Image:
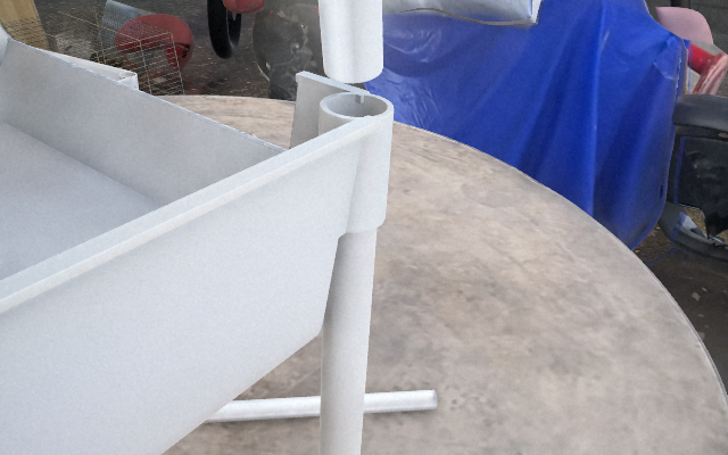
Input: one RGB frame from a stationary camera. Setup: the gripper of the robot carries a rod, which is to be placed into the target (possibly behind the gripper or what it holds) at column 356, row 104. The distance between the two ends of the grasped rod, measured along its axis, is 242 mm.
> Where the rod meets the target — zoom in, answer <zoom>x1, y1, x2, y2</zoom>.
<zoom>300, 10, 450, 160</zoom>
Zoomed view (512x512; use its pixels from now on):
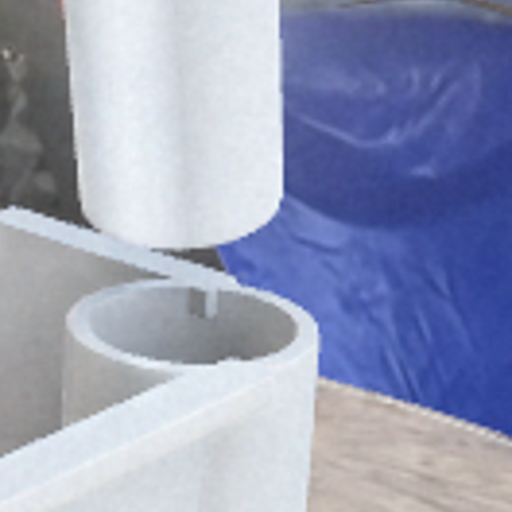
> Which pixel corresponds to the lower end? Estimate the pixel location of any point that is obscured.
(181,199)
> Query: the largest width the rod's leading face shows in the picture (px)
202
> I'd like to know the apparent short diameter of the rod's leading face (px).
100
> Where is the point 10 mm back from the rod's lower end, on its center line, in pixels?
(174,67)
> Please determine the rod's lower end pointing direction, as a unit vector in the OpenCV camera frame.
[0.03, 0.74, 0.67]
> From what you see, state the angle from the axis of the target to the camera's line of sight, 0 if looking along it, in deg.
69
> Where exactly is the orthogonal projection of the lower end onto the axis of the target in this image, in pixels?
(198,207)
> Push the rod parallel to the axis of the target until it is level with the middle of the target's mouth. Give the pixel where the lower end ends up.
(176,314)
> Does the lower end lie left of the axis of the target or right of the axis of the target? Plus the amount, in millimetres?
1.2 mm left
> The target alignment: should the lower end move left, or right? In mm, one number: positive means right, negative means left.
1.2
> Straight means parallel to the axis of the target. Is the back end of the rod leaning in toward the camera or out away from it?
toward
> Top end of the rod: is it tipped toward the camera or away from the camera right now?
toward
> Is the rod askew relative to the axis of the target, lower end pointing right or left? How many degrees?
5° right
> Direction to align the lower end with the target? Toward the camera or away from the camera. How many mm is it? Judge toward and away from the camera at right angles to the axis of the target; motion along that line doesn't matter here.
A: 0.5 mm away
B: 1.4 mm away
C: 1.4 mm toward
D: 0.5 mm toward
C
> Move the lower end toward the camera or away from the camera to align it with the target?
Toward
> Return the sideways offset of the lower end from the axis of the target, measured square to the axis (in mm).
1.9
